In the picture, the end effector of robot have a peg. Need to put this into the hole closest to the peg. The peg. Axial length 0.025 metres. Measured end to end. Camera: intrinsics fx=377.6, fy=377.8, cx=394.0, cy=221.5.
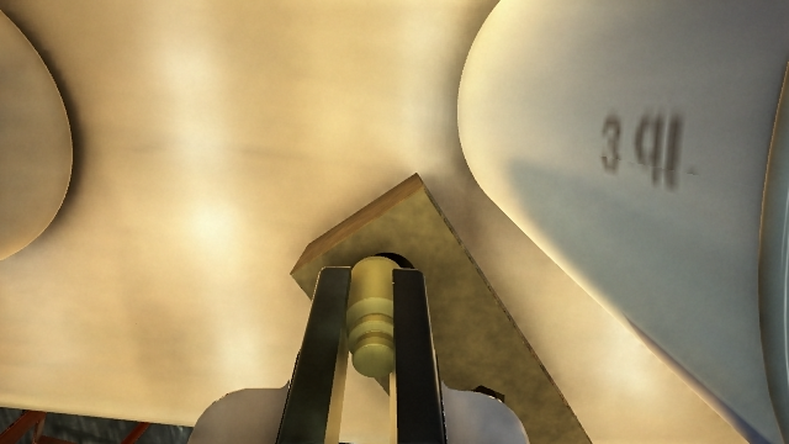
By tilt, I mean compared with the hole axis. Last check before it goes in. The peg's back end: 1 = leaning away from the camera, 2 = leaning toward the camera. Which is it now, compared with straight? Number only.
1
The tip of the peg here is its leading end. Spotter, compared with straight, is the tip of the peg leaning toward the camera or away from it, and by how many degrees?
Toward the camera, 10°
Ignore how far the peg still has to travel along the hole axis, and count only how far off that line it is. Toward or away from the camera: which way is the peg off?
Toward the camera
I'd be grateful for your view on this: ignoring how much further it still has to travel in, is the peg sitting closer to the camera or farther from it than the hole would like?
closer
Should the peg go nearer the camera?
No
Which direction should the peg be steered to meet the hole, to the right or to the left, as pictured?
It should be steered to the right.
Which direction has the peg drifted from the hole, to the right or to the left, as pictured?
It has drifted to the left.
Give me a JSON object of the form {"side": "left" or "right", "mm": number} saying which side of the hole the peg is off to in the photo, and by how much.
{"side": "left", "mm": 3}
